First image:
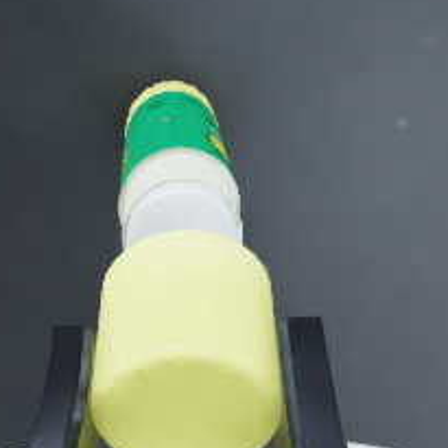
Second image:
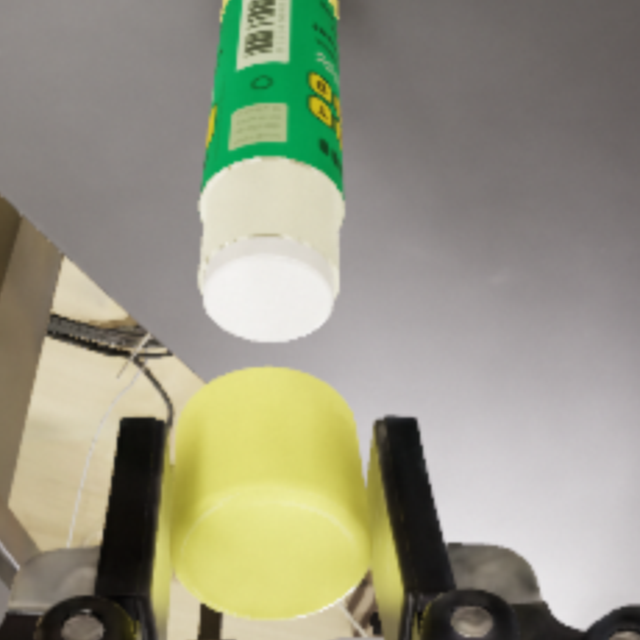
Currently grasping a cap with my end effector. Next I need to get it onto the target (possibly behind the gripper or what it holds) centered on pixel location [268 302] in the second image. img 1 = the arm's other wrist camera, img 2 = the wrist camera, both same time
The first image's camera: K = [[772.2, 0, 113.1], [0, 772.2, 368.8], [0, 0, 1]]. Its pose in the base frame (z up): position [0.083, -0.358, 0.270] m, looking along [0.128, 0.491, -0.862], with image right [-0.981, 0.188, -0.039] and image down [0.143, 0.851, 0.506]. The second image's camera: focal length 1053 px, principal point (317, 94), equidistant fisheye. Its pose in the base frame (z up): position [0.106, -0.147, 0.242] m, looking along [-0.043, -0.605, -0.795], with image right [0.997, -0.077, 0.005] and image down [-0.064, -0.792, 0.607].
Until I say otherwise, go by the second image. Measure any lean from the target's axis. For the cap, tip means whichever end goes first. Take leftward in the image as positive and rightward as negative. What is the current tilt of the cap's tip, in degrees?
3°

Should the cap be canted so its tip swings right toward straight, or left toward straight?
Right

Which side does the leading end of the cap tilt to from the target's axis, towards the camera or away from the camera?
Away

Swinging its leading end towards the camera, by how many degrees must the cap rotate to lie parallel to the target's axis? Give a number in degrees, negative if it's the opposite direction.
+16

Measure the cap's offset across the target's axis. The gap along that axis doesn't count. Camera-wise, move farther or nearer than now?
Nearer

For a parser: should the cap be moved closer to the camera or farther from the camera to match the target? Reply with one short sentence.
It should be moved closer to the camera.
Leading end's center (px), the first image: (185, 297)
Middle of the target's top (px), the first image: (182, 245)
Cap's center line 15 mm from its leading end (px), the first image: (185, 355)
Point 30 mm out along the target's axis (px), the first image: (188, 305)
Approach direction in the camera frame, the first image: [0.04, -0.51, 0.86]
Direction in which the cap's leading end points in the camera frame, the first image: [0.07, -0.73, 0.68]
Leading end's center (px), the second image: (266, 438)
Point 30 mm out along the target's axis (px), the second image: (263, 433)
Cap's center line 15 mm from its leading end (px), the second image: (268, 497)
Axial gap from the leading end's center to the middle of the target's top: 30 mm
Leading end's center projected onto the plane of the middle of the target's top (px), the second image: (270, 307)
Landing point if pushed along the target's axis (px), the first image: (180, 239)
